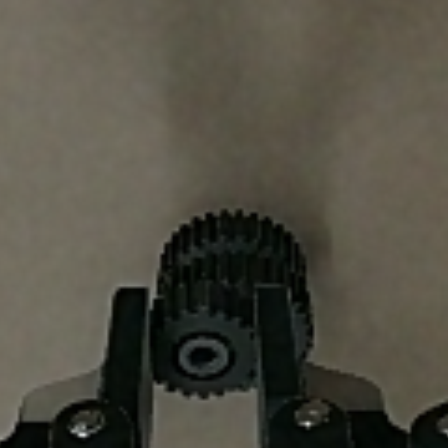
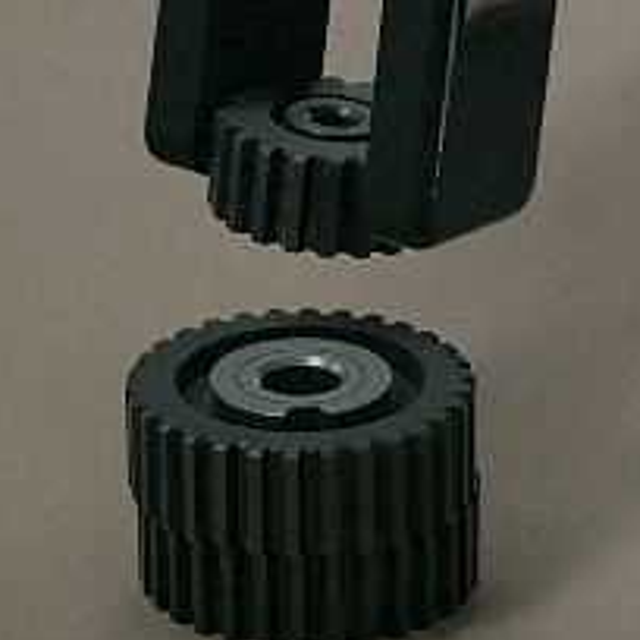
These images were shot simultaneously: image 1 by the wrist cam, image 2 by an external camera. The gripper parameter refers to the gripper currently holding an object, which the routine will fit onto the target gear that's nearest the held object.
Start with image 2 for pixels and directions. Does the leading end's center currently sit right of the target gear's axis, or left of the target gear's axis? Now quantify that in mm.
right, 2.4 mm

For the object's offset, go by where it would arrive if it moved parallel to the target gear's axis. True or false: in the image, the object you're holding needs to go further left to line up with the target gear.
True

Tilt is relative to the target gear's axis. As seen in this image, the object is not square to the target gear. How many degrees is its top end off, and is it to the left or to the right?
6 degrees, to the right

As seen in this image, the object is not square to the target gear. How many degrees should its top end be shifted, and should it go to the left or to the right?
6 degrees, to the left

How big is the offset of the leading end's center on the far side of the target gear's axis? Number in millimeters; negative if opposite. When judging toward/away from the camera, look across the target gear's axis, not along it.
14.3

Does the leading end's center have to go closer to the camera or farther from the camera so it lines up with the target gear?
closer

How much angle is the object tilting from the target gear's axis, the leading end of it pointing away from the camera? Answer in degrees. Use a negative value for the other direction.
-1
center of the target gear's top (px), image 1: (234, 340)
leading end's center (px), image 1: (201, 325)
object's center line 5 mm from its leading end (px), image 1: (202, 341)
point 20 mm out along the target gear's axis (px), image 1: (233, 409)
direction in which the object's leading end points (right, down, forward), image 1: [-0.07, -0.31, 0.95]
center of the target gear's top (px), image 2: (301, 375)
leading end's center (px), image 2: (325, 213)
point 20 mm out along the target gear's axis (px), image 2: (298, 175)
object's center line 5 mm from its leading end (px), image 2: (330, 163)
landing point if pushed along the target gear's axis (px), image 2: (326, 312)
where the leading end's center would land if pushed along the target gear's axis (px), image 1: (203, 291)

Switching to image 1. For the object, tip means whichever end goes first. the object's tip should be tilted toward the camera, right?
yes

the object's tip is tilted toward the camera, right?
no
